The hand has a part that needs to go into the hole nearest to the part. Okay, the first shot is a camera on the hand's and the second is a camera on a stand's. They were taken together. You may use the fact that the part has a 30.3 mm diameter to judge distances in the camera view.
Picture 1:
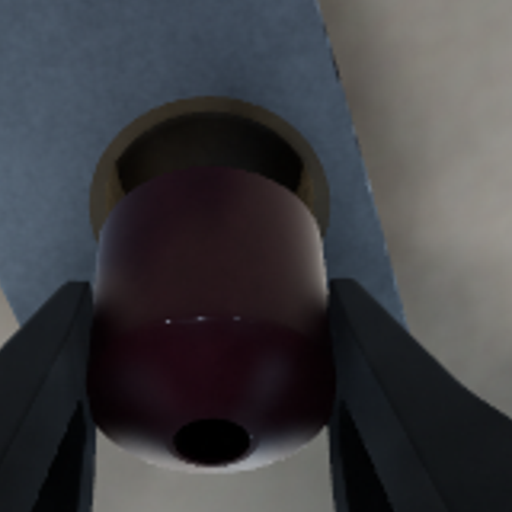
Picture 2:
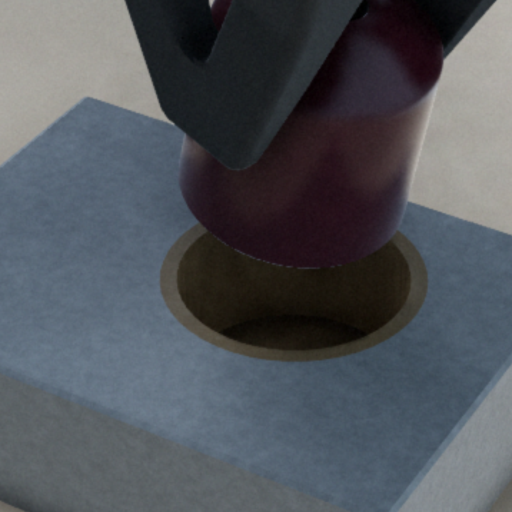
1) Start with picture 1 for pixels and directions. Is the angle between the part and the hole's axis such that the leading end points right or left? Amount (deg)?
left, 0.4 deg
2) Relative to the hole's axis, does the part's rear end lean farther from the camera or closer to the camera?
farther
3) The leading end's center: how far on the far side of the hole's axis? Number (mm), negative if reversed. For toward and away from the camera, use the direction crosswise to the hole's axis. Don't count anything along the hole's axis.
-1
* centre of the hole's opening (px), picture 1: (209, 210)
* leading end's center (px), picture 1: (210, 254)
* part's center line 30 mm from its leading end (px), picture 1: (211, 429)
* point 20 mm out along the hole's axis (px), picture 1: (209, 277)
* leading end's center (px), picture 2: (292, 185)
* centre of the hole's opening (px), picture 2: (294, 276)
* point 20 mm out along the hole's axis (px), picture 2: (295, 153)
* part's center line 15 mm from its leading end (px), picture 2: (311, 101)
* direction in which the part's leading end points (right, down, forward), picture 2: [-0.18, 0.66, 0.73]
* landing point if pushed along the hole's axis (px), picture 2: (291, 274)
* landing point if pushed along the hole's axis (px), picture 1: (210, 207)
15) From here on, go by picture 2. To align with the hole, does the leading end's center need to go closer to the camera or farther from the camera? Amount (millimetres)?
0 mm
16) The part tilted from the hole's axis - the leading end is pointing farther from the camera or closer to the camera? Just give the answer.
farther
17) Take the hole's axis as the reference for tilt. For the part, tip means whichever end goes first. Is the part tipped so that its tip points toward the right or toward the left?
Its tip points toward the left.
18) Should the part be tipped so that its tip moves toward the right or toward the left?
Its tip should move toward the right.
